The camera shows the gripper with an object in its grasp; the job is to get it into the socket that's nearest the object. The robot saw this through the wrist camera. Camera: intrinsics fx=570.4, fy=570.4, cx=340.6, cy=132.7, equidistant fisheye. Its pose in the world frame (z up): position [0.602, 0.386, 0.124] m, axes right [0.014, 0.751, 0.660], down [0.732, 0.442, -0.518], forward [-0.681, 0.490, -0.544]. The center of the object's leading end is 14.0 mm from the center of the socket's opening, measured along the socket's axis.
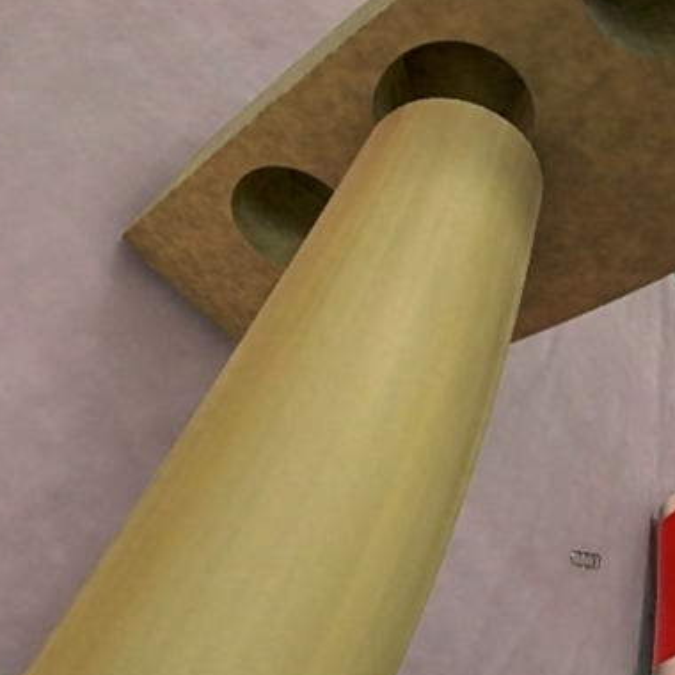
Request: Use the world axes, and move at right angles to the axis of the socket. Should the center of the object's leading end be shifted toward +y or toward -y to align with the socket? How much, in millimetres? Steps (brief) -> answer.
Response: Move to the right ≈ -2.2 mm, along [0.32, 0.73, 0.61]
Move away from the viewer ≈ -0.6 mm, along [0.25, 0.56, -0.79]
y: -2.2 × 0.73 + -0.6 × 0.56 = -1.9 mm
=> -y, 1.9 mm
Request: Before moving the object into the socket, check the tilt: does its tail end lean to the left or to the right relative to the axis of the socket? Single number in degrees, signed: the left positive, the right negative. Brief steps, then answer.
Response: Leading end at (453, 173)
50 mm back along its center line: (301, 518)
If it were straight, that would be at (356, 519)
The difference has a component of 53.8 px to the left
At about 12.07 px/mm, that's 53.8 / 12.07 = 4.5 mm
Its tail end leans asin(4.5 / 50) = 5° that way, so its leading end points to the right
=> +5
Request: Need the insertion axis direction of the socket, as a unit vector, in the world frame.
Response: [-0.91, 0.40, 0.00]
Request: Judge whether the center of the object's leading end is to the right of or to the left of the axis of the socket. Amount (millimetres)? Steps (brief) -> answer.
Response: Leading end at (453, 173), socket at (452, 118)
Gap along the axis ≈ 14.0 mm
Pushed straight in, it lands at (464, 125)
Its miss has a component of 13.4 px to the right
Scale that way ≈ 6.2 px/mm
Offset = 13.4 / 6.2 = 2.2 mm
=> right, 2.2 mm
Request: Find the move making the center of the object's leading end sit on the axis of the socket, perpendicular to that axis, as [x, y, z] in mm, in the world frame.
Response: [-0.9, -1.9, -0.8]
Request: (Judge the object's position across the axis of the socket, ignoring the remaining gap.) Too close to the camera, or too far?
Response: Too far.
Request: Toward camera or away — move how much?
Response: 0.6 mm toward the camera.
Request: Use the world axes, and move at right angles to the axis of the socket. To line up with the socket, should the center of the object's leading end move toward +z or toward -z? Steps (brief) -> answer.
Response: Move to the right ≈ -2.2 mm, along [0.32, 0.73, 0.61]
Move away from the viewer ≈ -0.6 mm, along [0.25, 0.56, -0.79]
z: -2.2 × 0.61 + -0.6 × -0.79 = -0.9 mm
=> -z
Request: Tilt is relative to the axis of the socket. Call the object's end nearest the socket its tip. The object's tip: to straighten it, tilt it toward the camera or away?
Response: Away, by 6°.
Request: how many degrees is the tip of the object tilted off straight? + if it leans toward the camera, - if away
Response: +6°
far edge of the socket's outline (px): (436, 184)
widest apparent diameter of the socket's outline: 164 px
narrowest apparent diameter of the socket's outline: 144 px
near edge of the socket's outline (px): (469, 42)
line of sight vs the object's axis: 41 deg
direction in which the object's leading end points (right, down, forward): [0.38, -0.56, 0.74]
